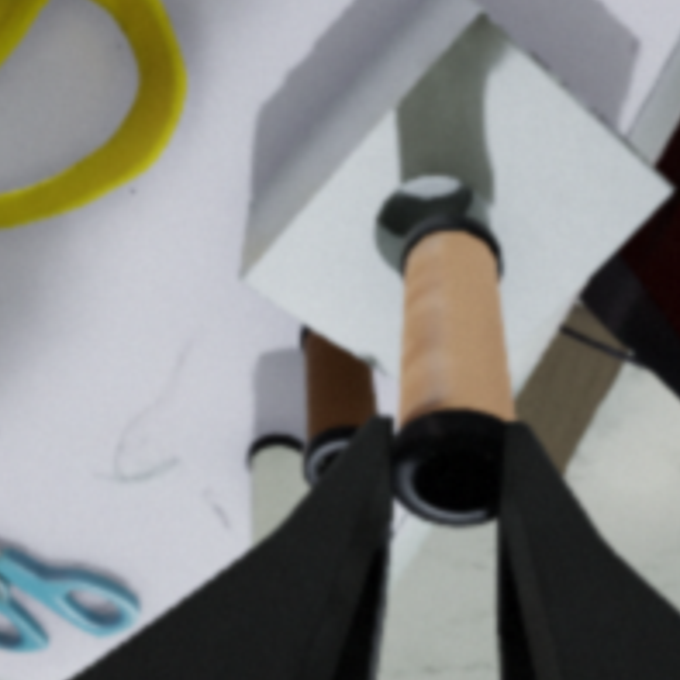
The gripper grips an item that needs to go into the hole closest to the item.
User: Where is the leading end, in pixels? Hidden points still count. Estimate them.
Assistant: x=451, y=256

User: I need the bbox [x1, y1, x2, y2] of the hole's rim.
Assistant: [374, 176, 490, 281]

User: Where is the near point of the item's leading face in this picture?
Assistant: x=437, y=213

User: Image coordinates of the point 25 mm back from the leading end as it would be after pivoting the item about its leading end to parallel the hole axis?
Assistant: x=477, y=332

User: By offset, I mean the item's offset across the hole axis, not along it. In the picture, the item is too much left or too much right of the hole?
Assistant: Too much right
